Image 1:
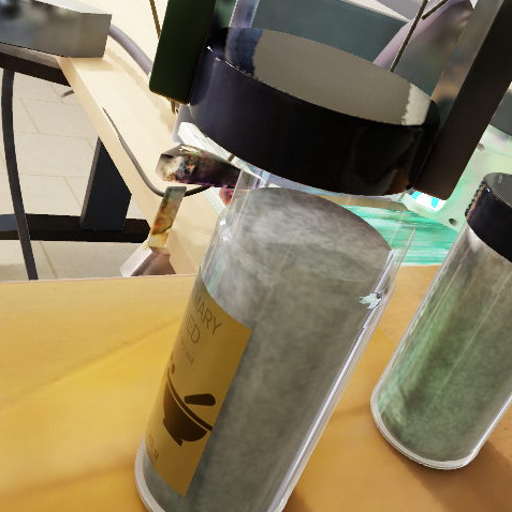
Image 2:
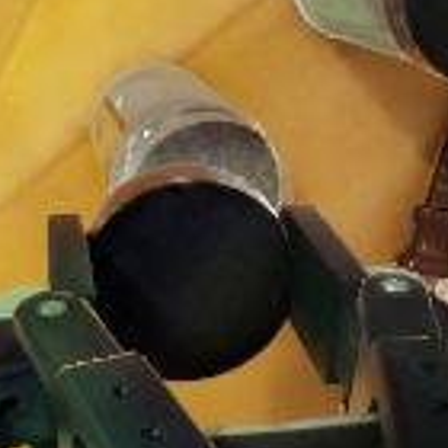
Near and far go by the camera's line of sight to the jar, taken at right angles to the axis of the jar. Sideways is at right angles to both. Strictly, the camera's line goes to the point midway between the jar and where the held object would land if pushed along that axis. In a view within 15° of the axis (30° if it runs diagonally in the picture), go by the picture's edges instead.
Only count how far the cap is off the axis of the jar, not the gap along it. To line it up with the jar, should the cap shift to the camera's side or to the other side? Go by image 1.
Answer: the other side
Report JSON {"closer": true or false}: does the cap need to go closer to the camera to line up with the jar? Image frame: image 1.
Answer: {"closer": false}
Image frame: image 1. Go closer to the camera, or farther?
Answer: Farther.
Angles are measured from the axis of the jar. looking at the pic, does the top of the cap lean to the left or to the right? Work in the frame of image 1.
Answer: left
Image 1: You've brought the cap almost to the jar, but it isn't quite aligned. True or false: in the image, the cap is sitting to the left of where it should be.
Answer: True
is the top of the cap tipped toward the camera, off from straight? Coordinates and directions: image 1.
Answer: yes
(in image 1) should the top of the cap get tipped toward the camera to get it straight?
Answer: no
